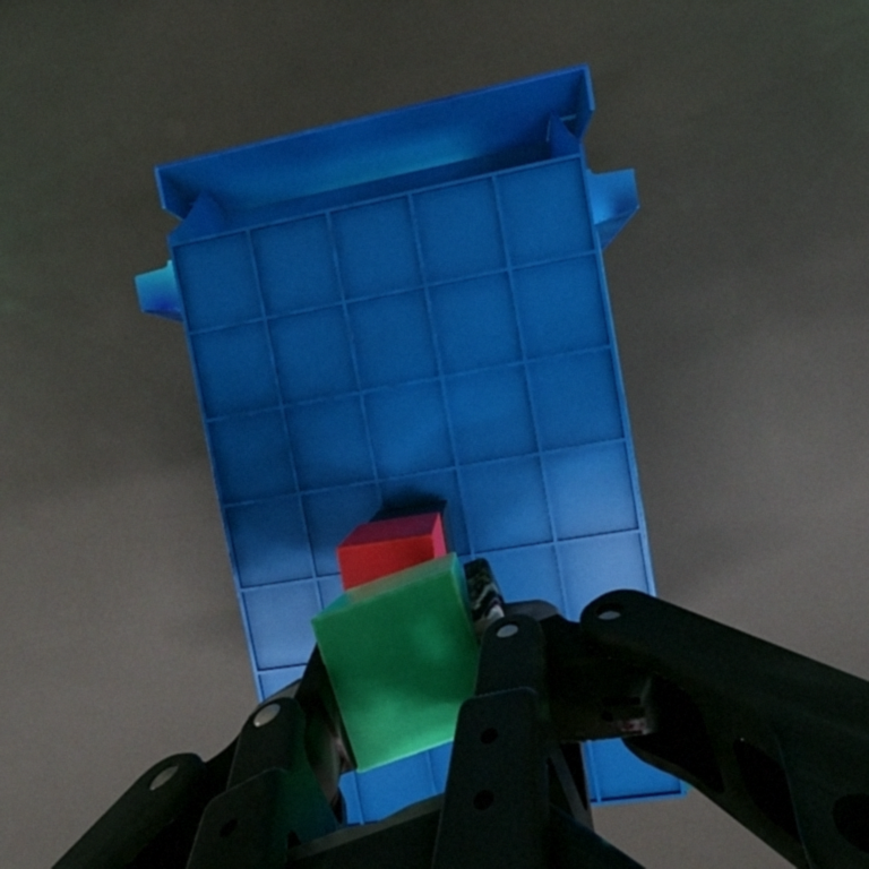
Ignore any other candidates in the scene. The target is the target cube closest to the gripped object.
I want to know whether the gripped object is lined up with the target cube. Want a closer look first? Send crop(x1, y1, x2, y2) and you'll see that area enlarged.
crop(240, 440, 560, 760)
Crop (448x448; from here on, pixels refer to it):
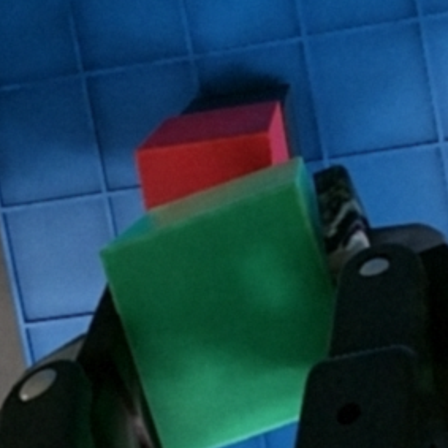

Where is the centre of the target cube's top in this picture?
(212, 208)

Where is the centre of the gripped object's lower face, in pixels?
(252, 261)

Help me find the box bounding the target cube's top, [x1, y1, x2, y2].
[132, 130, 293, 284]

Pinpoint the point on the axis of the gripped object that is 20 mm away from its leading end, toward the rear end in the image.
(241, 292)

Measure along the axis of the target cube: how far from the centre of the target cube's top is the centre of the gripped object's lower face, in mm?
26 mm

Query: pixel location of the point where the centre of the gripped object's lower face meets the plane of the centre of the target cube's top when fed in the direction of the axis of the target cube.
(263, 214)

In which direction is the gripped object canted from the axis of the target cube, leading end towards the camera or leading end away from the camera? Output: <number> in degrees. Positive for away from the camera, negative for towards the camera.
10

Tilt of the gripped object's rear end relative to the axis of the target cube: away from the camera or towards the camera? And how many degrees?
10 deg towards

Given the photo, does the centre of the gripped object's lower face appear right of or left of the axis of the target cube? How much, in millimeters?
13 mm right

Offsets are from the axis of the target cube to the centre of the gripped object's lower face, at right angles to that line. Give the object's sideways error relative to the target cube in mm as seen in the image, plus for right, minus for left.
+13 mm

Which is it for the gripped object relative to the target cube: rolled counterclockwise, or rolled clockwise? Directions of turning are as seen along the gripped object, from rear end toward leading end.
counterclockwise

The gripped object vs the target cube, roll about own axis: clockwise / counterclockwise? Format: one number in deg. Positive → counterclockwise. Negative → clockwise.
11

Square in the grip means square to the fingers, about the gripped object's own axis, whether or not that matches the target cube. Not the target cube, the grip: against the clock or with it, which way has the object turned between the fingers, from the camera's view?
with

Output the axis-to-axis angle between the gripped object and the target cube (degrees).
10
